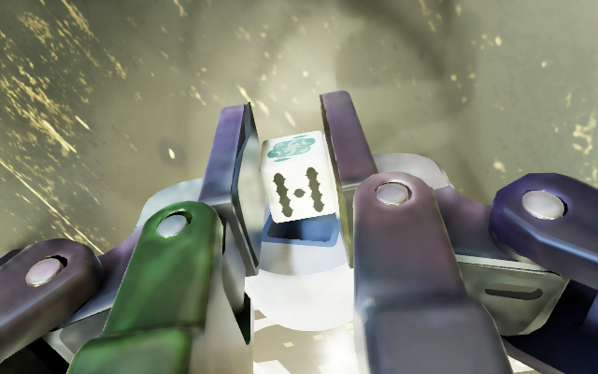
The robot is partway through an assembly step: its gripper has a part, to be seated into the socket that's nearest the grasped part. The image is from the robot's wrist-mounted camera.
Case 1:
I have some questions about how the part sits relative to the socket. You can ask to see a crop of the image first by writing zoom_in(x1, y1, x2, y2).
zoom_in(230, 130, 370, 270)
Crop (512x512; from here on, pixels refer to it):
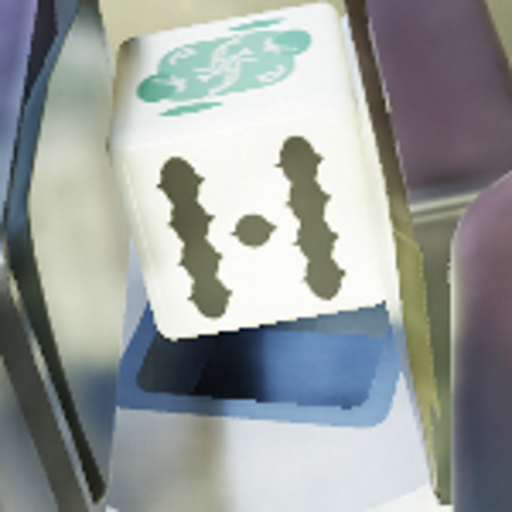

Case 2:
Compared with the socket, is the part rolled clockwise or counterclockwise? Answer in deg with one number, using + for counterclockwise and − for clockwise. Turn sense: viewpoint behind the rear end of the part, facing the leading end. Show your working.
Across its leading end, its midline runs from (162, 281) to (382, 243)
Matched to the socket, that would run from (168, 261) to (380, 264)
So it's rolled about 18° counterclockwise
Final answer: 18

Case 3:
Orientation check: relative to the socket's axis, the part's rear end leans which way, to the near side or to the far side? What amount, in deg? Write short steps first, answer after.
If it were straight, the part would be seen about 51° from end-on
It's seen about 56° from end-on
Its rear end leans 56 - 51 = 5° to the far side, so its leading end points to the near side
Final answer: Far side, 5°

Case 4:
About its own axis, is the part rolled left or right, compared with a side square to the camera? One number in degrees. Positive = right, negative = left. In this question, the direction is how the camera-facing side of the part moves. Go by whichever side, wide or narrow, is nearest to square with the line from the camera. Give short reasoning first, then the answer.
Across its leading end, its midline runs from (162, 281) to (382, 243)
Square to the camera, that would run from (162, 286) to (381, 239)
So it's rolled about 4° left
Final answer: -4

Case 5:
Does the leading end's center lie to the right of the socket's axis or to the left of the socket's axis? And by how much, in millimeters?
Right, 0.5 mm
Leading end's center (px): (271, 262)
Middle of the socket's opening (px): (275, 316)
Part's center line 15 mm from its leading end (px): (231, 76)
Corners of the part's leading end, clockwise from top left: (164, 221), (371, 185), (395, 309), (160, 349)
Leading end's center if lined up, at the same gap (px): (264, 262)
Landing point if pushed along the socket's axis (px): (282, 317)
